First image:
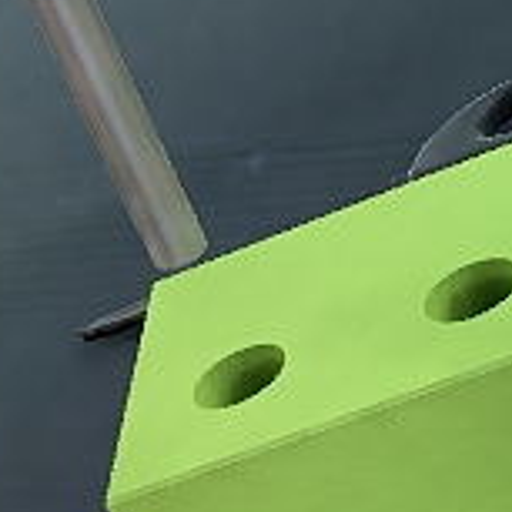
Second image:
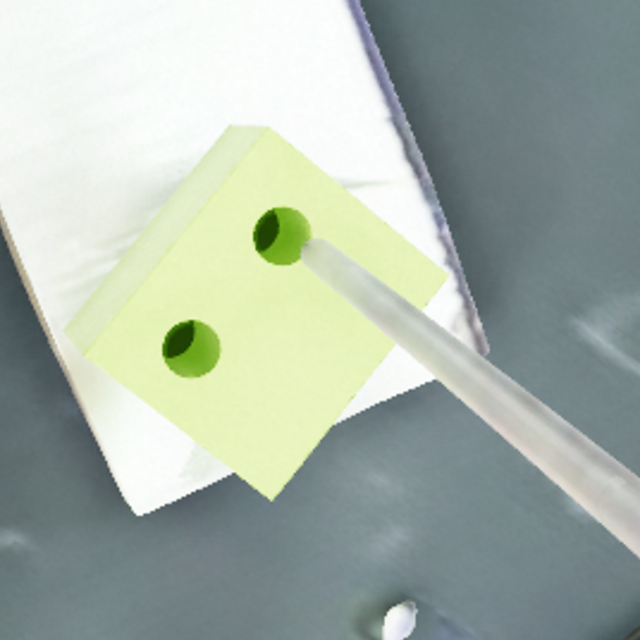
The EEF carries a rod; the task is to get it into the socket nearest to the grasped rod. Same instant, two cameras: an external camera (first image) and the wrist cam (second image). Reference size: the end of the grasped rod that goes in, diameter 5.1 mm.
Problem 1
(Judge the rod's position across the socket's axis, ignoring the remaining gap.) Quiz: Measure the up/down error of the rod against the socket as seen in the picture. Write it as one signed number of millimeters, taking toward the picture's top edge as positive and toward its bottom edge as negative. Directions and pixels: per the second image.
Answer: -2.2 mm
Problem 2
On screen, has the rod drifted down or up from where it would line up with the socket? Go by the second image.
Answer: Down
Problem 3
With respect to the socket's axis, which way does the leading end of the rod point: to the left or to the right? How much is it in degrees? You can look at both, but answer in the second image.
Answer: right, 1°
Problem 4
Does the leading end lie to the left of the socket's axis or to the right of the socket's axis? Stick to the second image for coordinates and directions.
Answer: right
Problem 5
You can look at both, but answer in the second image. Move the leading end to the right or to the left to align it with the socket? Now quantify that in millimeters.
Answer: left, 3.3 mm
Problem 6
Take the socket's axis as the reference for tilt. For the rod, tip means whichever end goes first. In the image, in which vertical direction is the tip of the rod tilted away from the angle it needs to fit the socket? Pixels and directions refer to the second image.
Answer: Up
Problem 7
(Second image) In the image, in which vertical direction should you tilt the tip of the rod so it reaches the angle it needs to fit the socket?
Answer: Down
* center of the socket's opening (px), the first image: (239, 376)
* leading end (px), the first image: (181, 255)
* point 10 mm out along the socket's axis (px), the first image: (188, 287)
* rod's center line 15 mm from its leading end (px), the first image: (112, 105)
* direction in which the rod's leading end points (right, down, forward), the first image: [0.36, 0.81, 0.46]
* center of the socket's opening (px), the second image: (282, 236)
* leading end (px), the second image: (316, 253)
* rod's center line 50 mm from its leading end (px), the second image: (376, 303)
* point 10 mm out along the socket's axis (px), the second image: (293, 239)
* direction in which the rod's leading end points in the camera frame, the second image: [-0.26, -0.15, 0.95]
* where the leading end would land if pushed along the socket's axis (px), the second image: (303, 249)
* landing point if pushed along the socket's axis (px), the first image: (237, 354)
